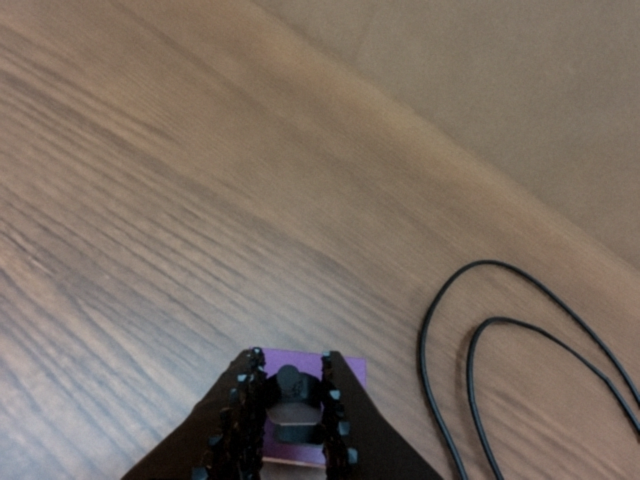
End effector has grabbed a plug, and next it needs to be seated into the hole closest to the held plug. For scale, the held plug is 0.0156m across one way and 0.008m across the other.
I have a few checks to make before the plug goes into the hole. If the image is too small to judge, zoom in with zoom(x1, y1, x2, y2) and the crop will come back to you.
zoom(220, 360, 340, 480)
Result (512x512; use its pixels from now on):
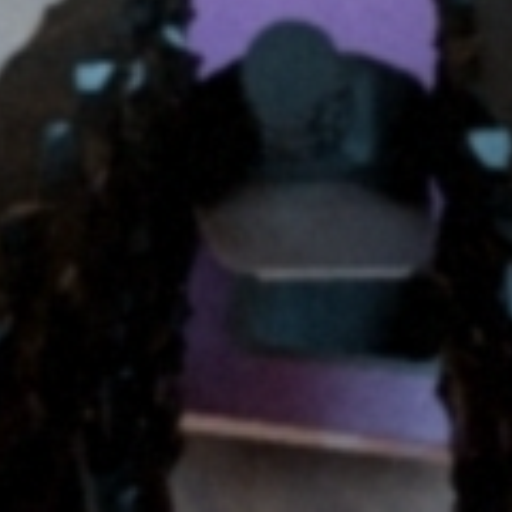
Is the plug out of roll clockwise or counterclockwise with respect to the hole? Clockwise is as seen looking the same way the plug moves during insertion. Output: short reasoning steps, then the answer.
Across its leading end, its midline runs from (259, 246) to (411, 244)
Matched to the hole, that would run from (260, 237) to (410, 254)
So it's rolled about 7° counterclockwise
Answer: Counterclockwise
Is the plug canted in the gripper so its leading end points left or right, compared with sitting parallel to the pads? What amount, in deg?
Right, 1 degree
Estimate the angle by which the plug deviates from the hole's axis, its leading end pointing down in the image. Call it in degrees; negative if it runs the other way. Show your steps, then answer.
Leading end at (335, 245)
30 mm back along its center line: (306, 135)
If it were straight, that would be at (314, 166)
The difference has a component of 31.4 px up in the image
At about 17.68 px/mm, that's 31.4 / 17.68 = 1.8 mm
Its tail end leans asin(1.8 / 30) = 3° that way, so its leading end points down in the image
Answer: 3
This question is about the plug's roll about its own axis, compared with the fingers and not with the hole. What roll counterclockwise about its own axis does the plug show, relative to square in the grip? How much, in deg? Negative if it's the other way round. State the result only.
-2
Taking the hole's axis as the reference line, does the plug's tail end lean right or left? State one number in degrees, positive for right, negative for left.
-1
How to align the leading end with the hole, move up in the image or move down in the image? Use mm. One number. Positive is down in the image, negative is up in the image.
1.4
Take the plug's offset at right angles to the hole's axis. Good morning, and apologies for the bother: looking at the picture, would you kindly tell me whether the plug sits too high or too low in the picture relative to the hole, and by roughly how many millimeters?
Too high, by 1.4 mm
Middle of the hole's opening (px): (352, 287)
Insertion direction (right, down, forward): [-0.01, 0.61, 0.80]
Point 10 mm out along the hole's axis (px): (348, 269)
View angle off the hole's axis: 7 degrees
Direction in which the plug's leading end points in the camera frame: [0.01, 0.65, 0.76]
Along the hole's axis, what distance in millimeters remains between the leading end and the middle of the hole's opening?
Hard to tell when looking along the axis: about 7 to 22 mm. A side view would settle it.
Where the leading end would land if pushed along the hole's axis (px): (341, 267)
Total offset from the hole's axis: 1.8 mm
